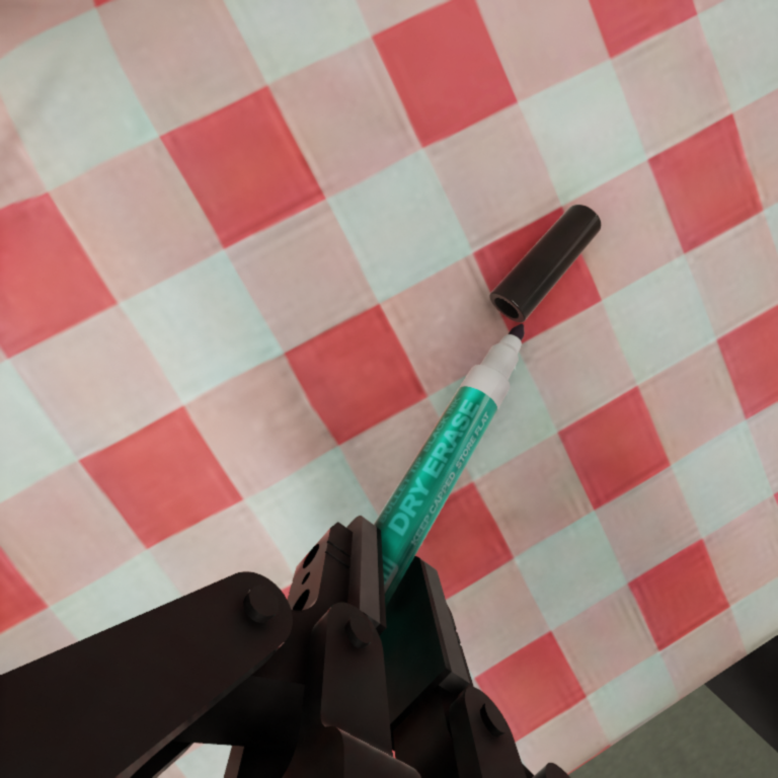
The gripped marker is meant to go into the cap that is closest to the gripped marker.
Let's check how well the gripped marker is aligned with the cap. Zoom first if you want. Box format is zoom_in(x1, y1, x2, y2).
zoom_in(470, 280, 590, 400)
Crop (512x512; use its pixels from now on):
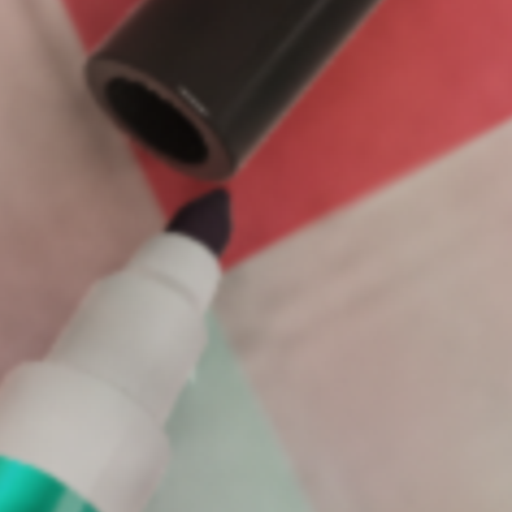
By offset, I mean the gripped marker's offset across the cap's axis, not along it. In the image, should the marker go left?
Yes
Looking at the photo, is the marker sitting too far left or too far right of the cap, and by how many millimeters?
Too far right, 8.4 mm
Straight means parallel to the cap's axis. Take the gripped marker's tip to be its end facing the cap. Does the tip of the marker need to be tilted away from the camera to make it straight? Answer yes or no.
no
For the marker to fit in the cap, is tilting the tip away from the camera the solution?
No
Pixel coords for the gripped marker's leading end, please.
[223, 192]
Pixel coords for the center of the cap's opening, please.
[155, 121]
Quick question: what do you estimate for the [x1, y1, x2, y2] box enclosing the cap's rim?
[105, 77, 207, 163]
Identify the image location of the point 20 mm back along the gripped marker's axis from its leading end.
[121, 362]
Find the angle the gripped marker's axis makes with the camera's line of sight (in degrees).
52
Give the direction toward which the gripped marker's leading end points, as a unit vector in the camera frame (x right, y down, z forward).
[0.54, -0.76, 0.35]
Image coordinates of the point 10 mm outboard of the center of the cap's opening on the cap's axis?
[79, 206]
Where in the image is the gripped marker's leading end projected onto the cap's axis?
[149, 128]
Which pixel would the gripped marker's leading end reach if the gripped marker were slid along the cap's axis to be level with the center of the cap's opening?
[229, 184]
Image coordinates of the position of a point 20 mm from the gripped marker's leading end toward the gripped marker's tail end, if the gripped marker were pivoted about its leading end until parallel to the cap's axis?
[70, 363]
